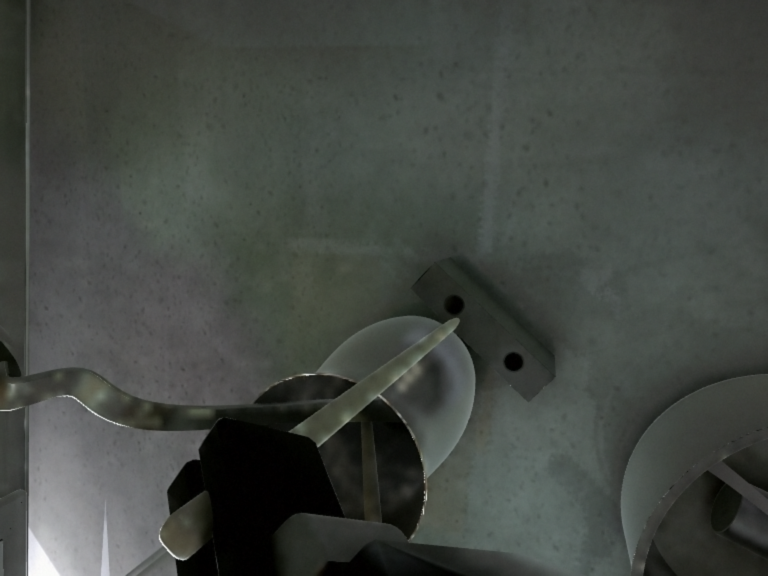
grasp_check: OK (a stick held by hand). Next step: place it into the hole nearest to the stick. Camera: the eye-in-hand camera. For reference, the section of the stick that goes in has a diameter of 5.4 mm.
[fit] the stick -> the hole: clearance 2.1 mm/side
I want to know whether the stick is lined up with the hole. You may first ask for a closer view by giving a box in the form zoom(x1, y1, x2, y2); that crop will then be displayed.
zoom(410, 260, 510, 360)
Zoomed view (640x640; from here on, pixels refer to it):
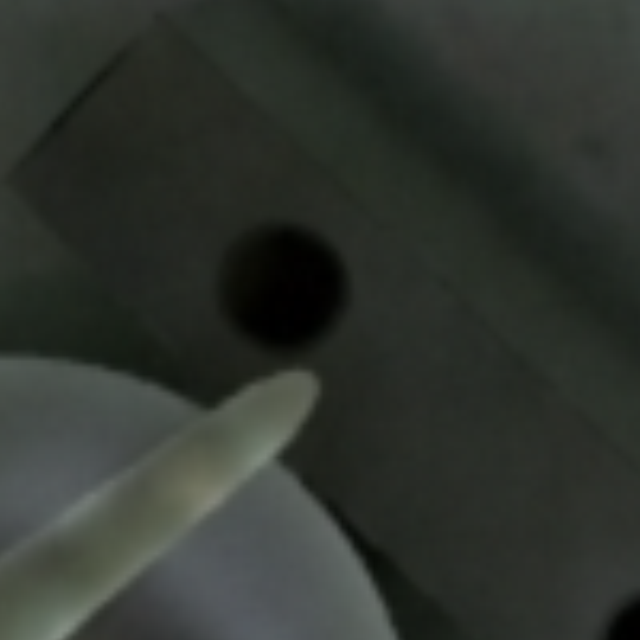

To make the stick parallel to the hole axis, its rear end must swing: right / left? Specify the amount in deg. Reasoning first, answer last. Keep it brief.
Leading end at [305, 385]
50 mm back along its center line: [175, 486]
If it were straight, that would be at [196, 496]
The difference has a component of 21.0 px left
At about 14.35 px/mm, that's 21.0 / 14.35 = 1.5 mm
Its rear end leans asin(1.5 / 50) = 2° that way, so its leading end points right
So: right, 2°

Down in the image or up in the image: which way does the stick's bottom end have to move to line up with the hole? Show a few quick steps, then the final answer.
Leading end at [305, 385], hole at [282, 288]
Gap along the axis ≈ 9.5 mm
Pushed straight in, it lands at [321, 367]
Its miss has a component of 77.5 px down in the image
Scale that way ≈ 11.73 px/mm
Offset = 77.5 / 11.73 = 6.6 mm
So: up

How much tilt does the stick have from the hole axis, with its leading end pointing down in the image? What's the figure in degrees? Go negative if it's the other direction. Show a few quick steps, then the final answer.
Leading end at [305, 385]
50 mm back along its center line: [175, 486]
If it were straight, that would be at [196, 496]
The difference has a component of 8.7 px up in the image
At about 14.3 px/mm, that's 8.7 / 14.3 = 0.6 mm
Its rear end leans asin(0.6 / 50) = 1° that way, so its leading end points down in the image
So: 1
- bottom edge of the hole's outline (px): [281, 346]
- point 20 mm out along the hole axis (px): [242, 321]
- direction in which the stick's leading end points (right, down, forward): [0.30, -0.09, 0.95]
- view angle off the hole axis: 12°
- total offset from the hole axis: 7.4 mm
